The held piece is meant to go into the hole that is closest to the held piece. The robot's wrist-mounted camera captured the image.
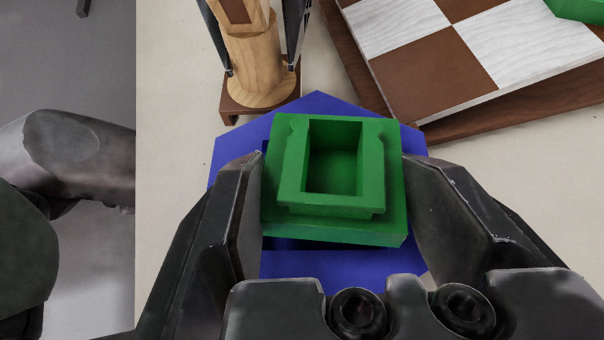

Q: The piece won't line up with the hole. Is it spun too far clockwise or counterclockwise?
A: It's spun 5° too far clockwise.

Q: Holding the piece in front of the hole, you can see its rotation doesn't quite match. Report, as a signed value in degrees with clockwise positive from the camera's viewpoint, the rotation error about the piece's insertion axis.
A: +5 degrees

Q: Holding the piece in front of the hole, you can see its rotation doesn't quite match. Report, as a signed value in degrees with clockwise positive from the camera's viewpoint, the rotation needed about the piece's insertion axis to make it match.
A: -5 degrees

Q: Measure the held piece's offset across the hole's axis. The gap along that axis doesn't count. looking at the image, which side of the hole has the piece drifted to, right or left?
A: right

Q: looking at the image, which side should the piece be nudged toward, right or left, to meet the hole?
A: left

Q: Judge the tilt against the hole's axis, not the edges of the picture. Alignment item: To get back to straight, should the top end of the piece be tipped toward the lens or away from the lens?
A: The top end should be tipped 4° toward the lens.

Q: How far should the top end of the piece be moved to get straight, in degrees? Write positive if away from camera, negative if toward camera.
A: -4°

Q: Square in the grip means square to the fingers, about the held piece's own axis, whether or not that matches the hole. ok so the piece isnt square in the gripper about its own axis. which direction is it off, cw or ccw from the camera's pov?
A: cw

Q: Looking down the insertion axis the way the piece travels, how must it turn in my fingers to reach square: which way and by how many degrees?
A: Counterclockwise, 8 degrees
